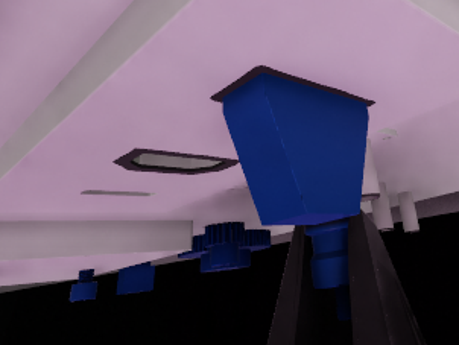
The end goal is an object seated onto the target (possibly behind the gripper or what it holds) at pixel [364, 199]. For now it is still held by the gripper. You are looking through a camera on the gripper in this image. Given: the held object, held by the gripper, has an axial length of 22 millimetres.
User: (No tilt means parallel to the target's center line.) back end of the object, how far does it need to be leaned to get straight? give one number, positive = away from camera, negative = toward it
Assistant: -4°

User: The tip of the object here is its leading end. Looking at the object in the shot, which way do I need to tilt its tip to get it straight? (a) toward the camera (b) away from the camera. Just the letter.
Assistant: b

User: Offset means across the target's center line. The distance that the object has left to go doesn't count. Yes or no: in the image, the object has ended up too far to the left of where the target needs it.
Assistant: Yes

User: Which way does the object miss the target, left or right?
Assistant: left

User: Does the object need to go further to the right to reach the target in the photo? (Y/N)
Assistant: Y
